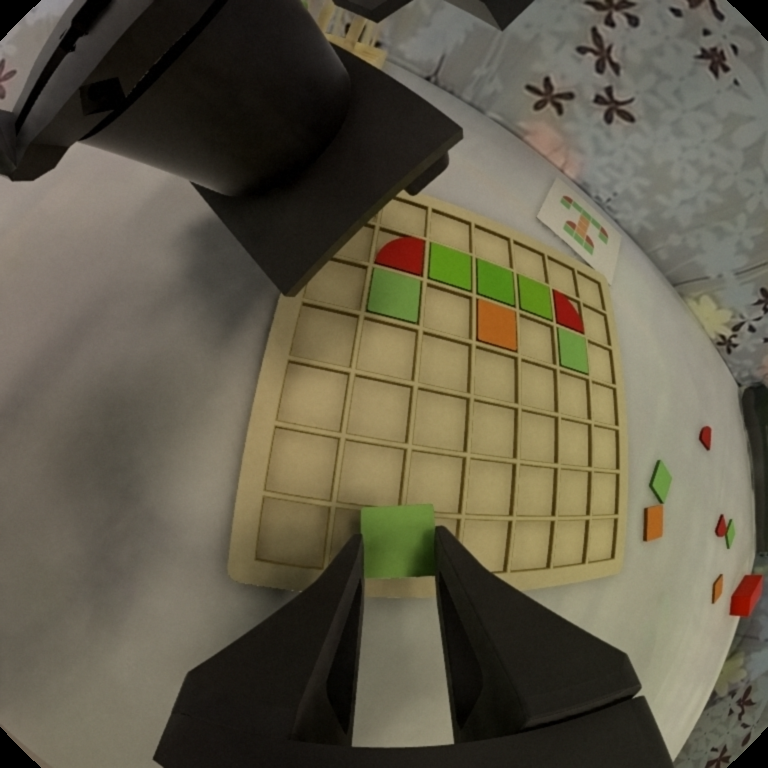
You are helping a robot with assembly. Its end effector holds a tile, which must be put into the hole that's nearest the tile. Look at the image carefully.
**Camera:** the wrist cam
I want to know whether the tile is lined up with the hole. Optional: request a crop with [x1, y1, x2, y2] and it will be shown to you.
[280, 430, 460, 610]
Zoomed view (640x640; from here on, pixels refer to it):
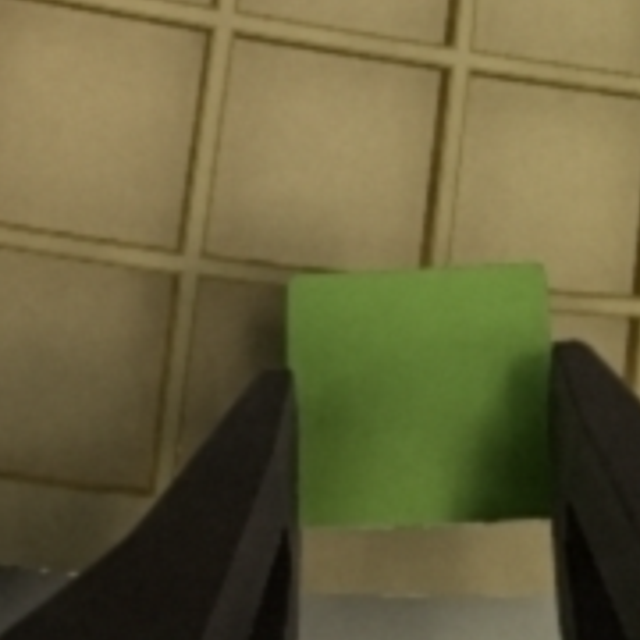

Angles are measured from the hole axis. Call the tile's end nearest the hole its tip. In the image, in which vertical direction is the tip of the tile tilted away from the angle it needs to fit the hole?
Down

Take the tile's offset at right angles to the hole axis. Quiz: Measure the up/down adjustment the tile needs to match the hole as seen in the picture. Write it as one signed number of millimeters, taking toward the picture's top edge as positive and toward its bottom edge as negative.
-4 mm

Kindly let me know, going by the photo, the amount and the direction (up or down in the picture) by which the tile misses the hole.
Up, 4 mm

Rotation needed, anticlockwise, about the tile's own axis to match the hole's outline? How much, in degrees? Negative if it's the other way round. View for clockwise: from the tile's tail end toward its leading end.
-7

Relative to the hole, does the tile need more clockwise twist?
Yes.

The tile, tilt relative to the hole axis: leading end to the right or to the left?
Right

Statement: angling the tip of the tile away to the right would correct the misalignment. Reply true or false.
false
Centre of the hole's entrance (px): [301, 400]
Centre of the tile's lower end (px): [422, 400]
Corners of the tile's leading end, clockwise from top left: [292, 281], [544, 269], [560, 519], [293, 529]
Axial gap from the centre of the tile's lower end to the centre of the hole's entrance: 2.7 cm
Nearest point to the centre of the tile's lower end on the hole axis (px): [368, 444]
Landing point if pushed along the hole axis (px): [346, 364]
